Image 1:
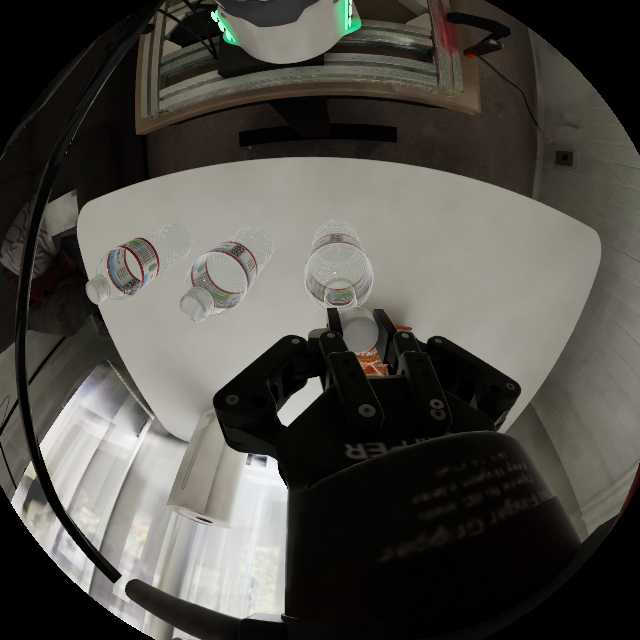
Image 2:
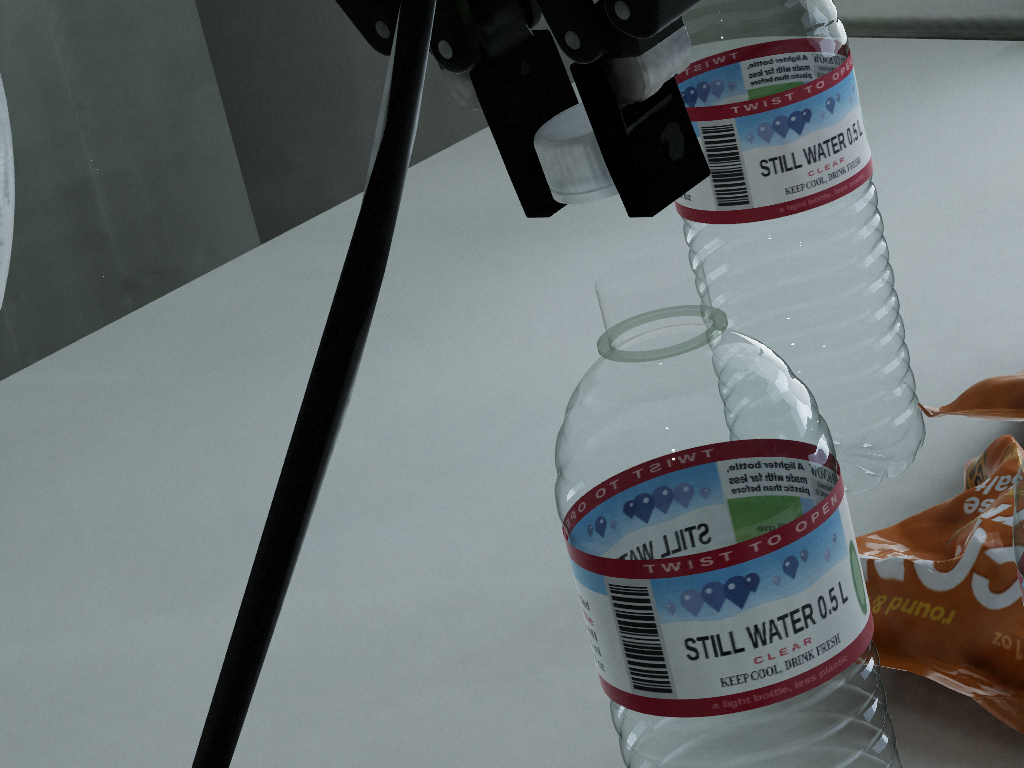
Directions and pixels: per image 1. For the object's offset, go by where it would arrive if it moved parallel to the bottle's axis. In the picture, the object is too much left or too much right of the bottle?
Too much right

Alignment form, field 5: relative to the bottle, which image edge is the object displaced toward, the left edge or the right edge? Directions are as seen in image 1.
Right edge

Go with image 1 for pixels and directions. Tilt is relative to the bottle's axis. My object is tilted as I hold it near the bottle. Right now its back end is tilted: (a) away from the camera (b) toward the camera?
b

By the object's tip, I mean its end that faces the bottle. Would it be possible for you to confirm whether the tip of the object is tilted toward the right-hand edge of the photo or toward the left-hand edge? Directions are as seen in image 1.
It is tilted toward the left-hand edge.

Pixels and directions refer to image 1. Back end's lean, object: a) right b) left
a

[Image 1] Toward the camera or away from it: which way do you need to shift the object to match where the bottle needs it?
Toward

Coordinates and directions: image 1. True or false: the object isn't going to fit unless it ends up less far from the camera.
True
